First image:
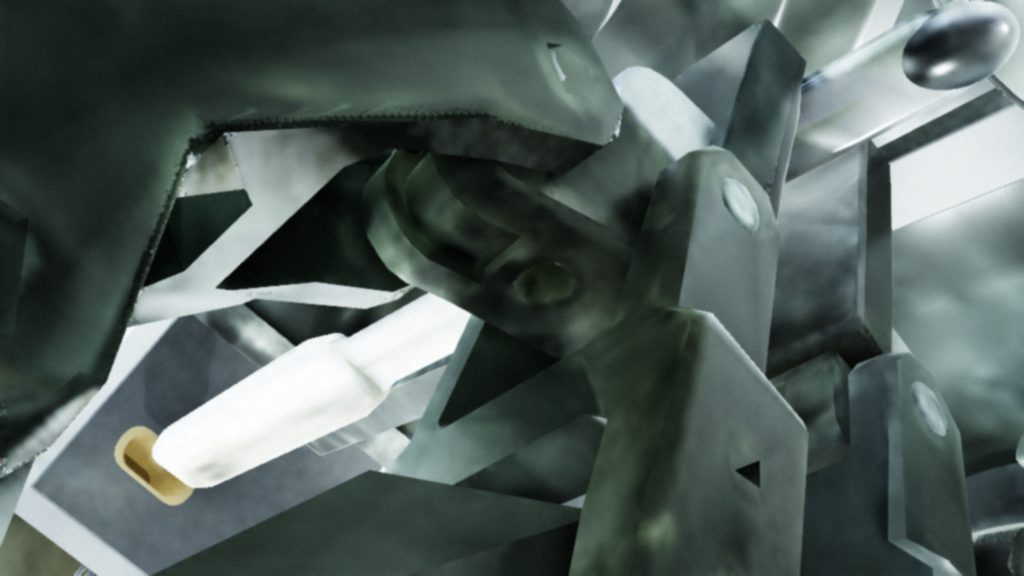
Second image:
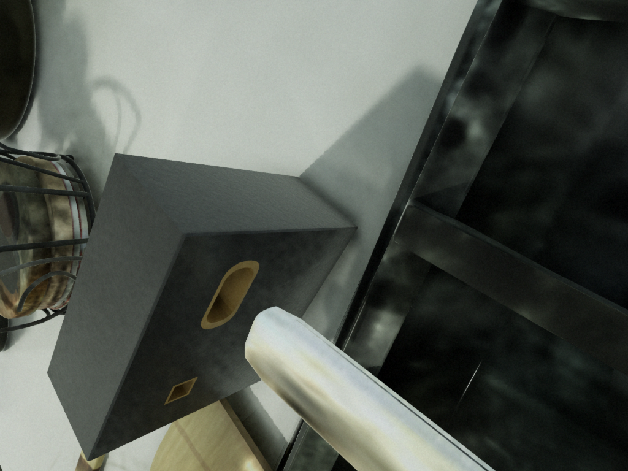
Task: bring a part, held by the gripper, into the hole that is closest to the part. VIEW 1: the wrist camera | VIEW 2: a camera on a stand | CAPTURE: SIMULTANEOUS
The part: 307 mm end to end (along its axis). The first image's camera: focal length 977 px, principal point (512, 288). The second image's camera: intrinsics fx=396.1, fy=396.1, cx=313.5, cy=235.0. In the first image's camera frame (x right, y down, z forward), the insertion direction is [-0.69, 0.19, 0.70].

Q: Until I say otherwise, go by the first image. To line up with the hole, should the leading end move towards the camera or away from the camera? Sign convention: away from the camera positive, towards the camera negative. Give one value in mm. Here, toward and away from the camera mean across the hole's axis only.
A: -0.1
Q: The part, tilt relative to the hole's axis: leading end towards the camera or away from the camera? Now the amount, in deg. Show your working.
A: Leading end at (178, 463)
50 mm back along its center line: (258, 419)
If it were straight, that would be at (275, 449)
The difference has a component of 12.0 px towards the camera
At about 3.9 px/mm, that's 12.0 / 3.9 = 3.1 mm
Its back end leans asin(3.1 / 50) = 4° that way, so its leading end points away from the camera
=> 4° away
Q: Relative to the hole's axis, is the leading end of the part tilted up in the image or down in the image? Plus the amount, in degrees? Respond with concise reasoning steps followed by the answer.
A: Leading end at (178, 463)
50 mm back along its center line: (258, 419)
If it were straight, that would be at (275, 449)
The difference has a component of 32.5 px up in the image
At about 4.38 px/mm, that's 32.5 / 4.38 = 7.4 mm
Its back end leans asin(7.4 / 50) = 9° that way, so its leading end points down in the image
=> 9° down
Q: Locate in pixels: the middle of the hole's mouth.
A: (157, 465)
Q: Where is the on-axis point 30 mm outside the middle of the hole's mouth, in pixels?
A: (207, 458)
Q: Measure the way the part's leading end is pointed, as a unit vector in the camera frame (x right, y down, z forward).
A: [-0.61, 0.33, 0.72]
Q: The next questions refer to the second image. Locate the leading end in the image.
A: (256, 328)
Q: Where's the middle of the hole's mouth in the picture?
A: (230, 295)
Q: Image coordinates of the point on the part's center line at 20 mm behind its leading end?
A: (312, 375)
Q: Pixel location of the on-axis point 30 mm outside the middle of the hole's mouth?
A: (297, 376)
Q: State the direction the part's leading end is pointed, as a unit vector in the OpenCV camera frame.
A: [-0.75, -0.47, 0.46]
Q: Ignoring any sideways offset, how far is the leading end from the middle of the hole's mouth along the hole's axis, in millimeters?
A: 12.9 mm
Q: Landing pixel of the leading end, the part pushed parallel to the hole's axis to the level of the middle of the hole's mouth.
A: (229, 296)
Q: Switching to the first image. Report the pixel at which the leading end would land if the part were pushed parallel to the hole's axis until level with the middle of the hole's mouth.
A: (157, 466)
